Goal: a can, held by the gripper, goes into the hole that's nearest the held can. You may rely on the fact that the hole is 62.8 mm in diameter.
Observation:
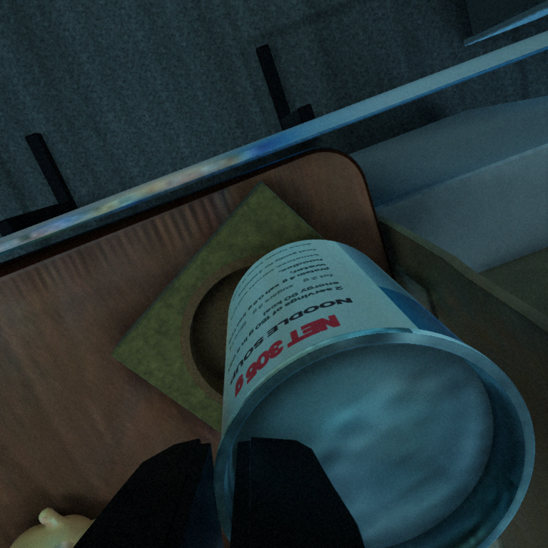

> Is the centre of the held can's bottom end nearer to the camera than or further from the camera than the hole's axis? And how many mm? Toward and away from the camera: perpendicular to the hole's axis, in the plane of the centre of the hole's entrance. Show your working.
Leading end at (312, 321), hole at (269, 339)
Gap along the axis ≈ 11.9 mm
Pushed straight in, it lands at (307, 310)
Its miss has a component of 17.1 px nearer to the camera
Scale that way ≈ 2.32 px/mm
Offset = 17.1 / 2.32 = 7.4 mm
So: Nearer, 7.4 mm
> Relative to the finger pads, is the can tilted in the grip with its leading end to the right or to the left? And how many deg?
Left, 1°
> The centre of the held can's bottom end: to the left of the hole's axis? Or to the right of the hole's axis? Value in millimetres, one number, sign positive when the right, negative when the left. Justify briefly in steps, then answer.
Leading end at (312, 321), hole at (269, 339)
Gap along the axis ≈ 11.9 mm
Pushed straight in, it lands at (307, 310)
Its miss has a component of 44.7 px to the right
Scale that way ≈ 2.51 px/mm
Offset = 44.7 / 2.51 = 17.8 mm
So: 17.8
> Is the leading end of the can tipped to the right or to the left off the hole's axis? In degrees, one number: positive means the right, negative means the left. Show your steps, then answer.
Leading end at (312, 321)
50 mm back along its center line: (343, 398)
If it were straight, that would be at (344, 395)
The difference has a component of 1.7 px to the left
At about 3.87 px/mm, that's 1.7 / 3.87 = 0.4 mm
Its rear end leans asin(0.4 / 50) = 0° that way
So: 0
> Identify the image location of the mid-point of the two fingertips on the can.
(229, 484)
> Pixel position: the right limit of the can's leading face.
(393, 298)
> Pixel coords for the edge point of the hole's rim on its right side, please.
(344, 317)
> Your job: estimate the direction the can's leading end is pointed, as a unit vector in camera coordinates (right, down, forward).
[-0.08, -0.29, 0.95]
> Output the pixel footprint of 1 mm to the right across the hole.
2.5
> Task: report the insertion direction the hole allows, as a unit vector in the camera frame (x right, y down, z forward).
[-0.08, -0.27, 0.96]
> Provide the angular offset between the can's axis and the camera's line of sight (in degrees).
25°
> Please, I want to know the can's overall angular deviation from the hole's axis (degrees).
1°
